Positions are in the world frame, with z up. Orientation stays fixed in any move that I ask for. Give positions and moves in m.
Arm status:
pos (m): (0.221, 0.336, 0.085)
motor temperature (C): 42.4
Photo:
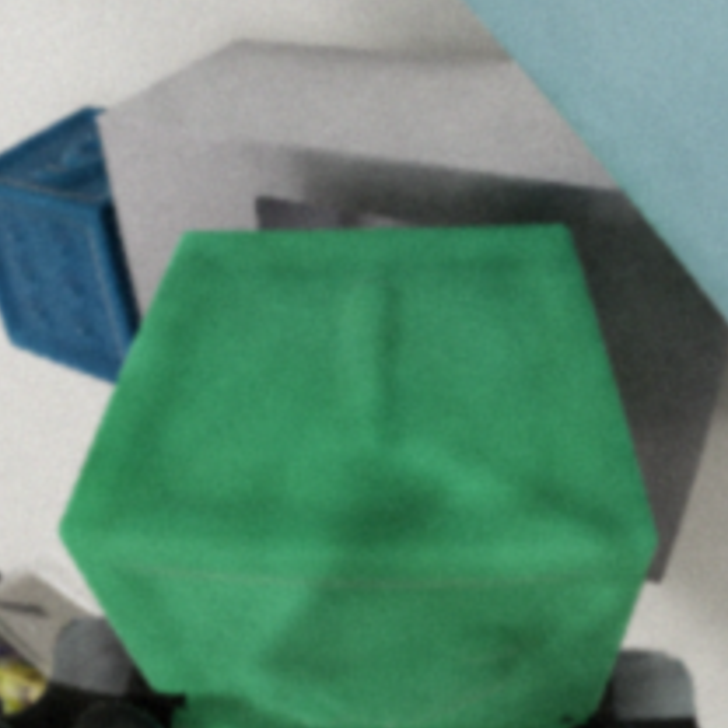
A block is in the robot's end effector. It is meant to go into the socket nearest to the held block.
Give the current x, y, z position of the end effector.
(0.221, 0.336, 0.085)
